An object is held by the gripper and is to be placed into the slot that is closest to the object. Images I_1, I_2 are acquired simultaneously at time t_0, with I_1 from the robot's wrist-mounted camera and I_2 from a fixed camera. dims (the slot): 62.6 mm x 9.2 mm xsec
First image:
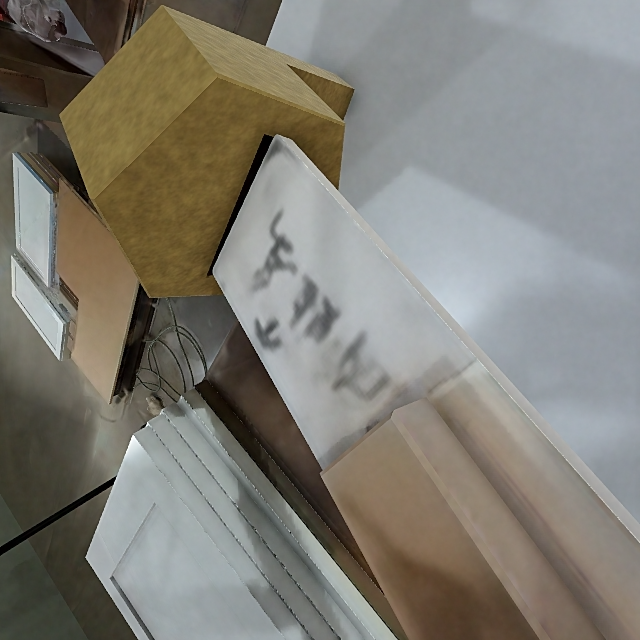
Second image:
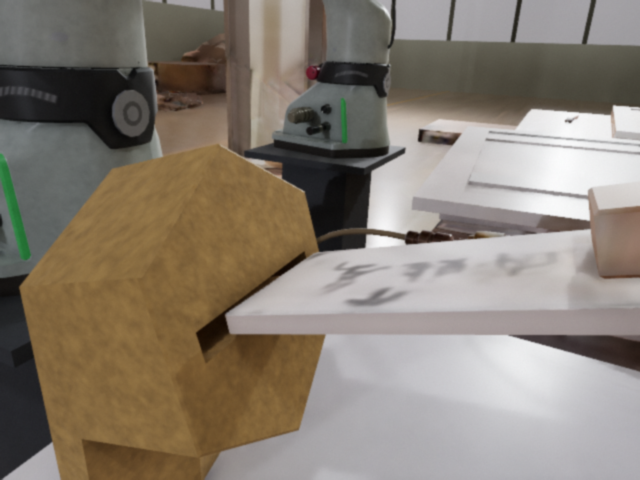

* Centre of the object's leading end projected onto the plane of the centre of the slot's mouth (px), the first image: (242, 205)
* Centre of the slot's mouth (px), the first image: (241, 216)
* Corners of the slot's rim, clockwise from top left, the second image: (195, 332), (304, 250), (310, 273), (205, 364)
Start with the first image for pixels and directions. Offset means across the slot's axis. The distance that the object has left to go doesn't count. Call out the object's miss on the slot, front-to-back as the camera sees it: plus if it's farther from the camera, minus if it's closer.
-4.5 mm
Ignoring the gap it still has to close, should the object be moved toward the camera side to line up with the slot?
No
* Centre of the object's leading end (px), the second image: (277, 286)
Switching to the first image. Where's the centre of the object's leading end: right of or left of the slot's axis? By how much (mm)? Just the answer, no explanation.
Right, 2.5 mm
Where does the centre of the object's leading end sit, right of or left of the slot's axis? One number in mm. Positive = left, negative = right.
-2.5
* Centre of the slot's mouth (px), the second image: (263, 297)
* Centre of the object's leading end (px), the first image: (246, 210)
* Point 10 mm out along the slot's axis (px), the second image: (290, 296)
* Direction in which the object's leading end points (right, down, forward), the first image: [-0.50, -0.74, 0.44]
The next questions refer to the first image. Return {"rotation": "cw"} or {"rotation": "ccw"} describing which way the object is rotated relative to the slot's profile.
{"rotation": "cw"}
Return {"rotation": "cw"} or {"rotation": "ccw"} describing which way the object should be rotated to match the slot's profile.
{"rotation": "ccw"}
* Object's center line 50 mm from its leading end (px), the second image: (431, 279)
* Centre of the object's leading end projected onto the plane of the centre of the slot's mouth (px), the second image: (269, 287)
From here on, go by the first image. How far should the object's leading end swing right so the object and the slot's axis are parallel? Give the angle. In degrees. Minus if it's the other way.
0.8
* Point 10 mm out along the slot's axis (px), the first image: (253, 234)
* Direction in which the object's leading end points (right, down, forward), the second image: [-0.88, 0.08, 0.46]
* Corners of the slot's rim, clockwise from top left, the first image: (264, 134), (287, 141), (225, 277), (205, 277)
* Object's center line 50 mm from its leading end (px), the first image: (315, 313)
